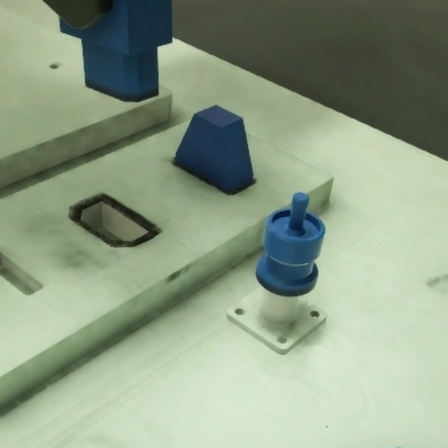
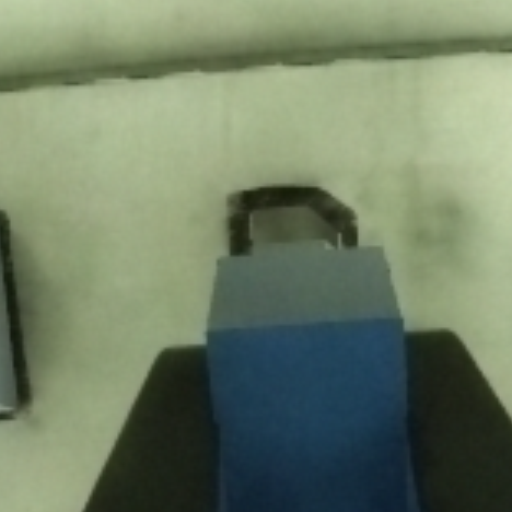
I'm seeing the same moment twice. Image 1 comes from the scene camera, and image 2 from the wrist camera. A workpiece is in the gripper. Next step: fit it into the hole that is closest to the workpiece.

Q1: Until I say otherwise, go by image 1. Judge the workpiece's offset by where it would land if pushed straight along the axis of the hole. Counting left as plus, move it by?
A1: 2 mm

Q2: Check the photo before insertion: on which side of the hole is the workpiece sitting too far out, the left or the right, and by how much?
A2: The right, 2 mm

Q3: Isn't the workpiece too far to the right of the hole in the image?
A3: Yes

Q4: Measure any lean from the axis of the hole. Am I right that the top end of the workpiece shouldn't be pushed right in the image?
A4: No

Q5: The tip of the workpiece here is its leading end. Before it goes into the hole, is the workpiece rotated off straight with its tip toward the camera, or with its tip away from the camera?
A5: It's rotated with its tip toward the camera.

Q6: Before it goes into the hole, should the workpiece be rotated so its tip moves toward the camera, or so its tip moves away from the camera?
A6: It should be rotated so its tip moves away from the camera.

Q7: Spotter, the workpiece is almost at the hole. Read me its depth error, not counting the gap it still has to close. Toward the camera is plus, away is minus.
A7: +2 mm

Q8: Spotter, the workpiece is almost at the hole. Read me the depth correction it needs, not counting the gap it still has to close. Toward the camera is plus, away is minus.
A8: -2 mm
